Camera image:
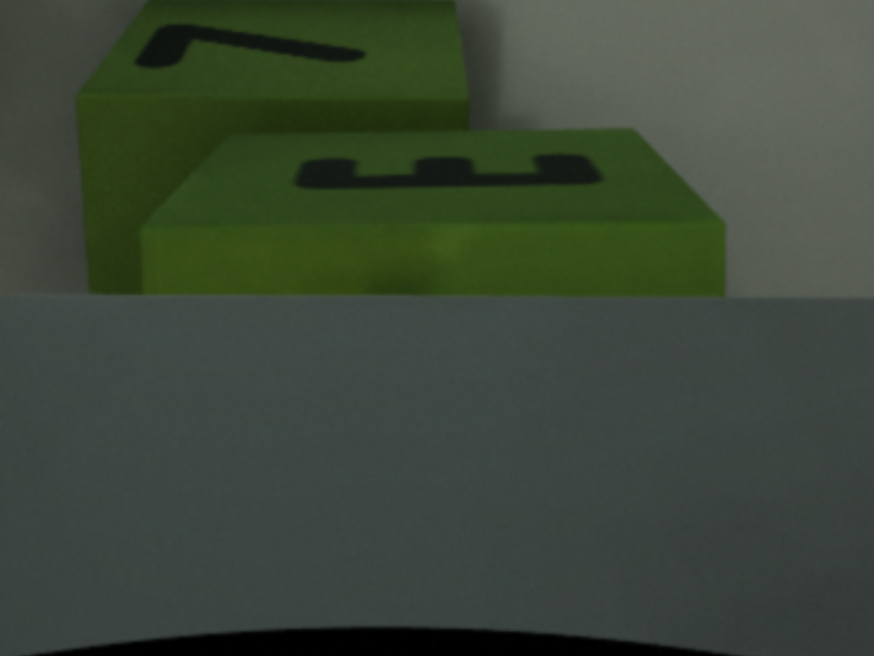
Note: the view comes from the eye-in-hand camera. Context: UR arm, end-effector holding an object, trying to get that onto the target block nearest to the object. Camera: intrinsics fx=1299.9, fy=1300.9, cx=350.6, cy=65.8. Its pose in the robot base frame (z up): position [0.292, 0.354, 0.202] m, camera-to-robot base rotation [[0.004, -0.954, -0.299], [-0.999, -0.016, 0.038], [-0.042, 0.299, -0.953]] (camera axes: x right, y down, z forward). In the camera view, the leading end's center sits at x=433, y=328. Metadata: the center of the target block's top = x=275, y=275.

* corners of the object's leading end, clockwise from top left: x=228, y=133, x=635, y=127, x=636, y=520, x=242, y=518
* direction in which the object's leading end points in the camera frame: [0.06, -0.11, 0.99]
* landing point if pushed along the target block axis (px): x=432, y=295
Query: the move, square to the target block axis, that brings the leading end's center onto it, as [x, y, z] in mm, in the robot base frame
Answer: [2.3, 20.4, 0.0]
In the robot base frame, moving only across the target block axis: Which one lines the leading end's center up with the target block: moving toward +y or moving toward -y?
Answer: +y
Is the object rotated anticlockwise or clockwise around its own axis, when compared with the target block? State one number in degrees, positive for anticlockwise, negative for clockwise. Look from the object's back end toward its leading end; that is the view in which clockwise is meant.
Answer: 2
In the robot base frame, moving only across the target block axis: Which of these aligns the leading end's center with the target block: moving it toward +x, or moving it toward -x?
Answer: +x
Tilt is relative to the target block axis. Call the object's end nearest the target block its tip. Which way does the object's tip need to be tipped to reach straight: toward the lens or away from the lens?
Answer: Toward the lens, by 11°.
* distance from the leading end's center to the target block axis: 20.5 mm
